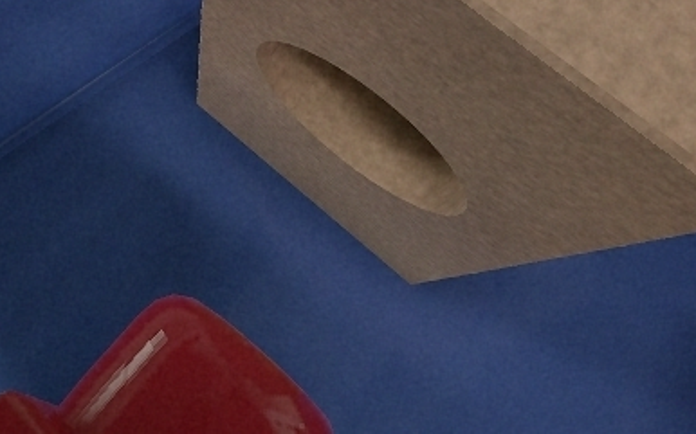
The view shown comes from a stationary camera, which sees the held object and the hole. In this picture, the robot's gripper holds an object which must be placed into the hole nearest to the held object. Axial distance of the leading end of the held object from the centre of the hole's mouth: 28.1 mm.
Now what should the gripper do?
Move the object 7.7 mm to the left. Then slide it straight in.
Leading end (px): (260, 355)
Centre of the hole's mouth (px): (354, 129)
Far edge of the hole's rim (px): (338, 156)
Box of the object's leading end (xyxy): [182, 284, 345, 430]
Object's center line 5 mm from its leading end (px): (232, 391)
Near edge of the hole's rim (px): (376, 93)
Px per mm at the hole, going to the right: 8.2
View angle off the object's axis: 87°
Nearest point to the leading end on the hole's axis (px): (208, 308)
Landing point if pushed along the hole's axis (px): (405, 168)
